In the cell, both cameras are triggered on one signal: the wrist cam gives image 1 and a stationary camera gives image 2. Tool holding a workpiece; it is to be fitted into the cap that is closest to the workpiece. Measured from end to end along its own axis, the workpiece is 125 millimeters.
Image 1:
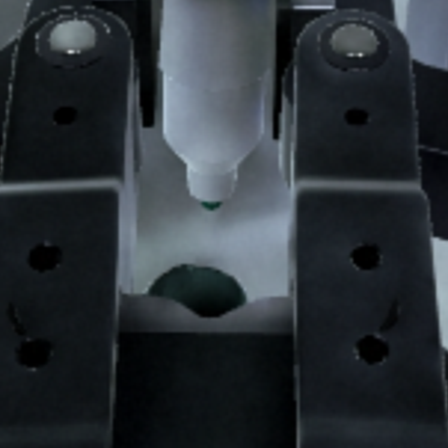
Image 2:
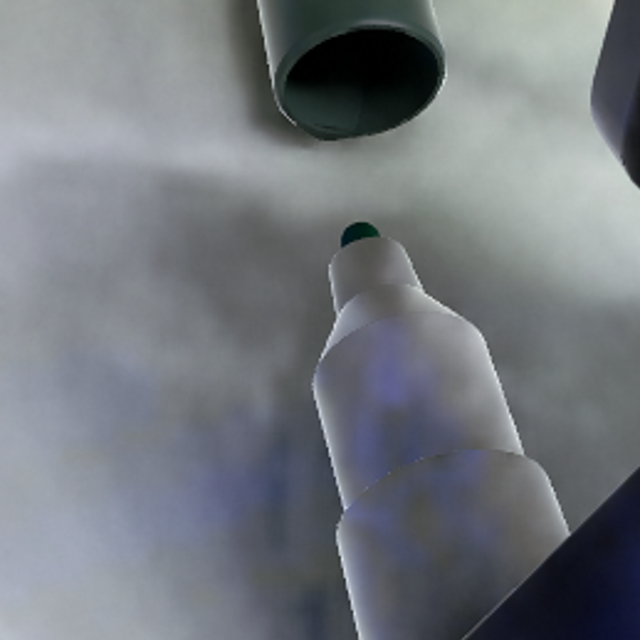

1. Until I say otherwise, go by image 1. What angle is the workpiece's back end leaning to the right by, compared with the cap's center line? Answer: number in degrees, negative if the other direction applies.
0

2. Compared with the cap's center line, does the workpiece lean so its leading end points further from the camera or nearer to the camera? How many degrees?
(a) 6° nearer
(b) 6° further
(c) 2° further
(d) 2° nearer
b

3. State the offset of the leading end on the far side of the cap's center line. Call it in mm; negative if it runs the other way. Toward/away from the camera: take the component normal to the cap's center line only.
2.3

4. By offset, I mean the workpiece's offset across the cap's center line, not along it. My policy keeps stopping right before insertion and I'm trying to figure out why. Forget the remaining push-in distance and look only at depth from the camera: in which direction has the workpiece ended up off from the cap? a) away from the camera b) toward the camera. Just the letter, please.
a

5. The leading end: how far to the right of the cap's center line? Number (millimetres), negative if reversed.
2.3

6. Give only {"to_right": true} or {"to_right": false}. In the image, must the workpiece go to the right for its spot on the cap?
{"to_right": false}
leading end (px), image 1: (211, 206)
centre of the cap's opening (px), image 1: (195, 300)
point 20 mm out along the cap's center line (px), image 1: (196, 199)
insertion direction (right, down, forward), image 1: [-0.03, 0.90, 0.43]
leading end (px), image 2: (356, 228)
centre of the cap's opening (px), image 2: (361, 83)
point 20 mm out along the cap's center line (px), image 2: (398, 250)
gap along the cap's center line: 16.8 mm
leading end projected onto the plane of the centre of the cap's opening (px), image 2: (328, 89)
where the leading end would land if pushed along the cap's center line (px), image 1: (209, 290)
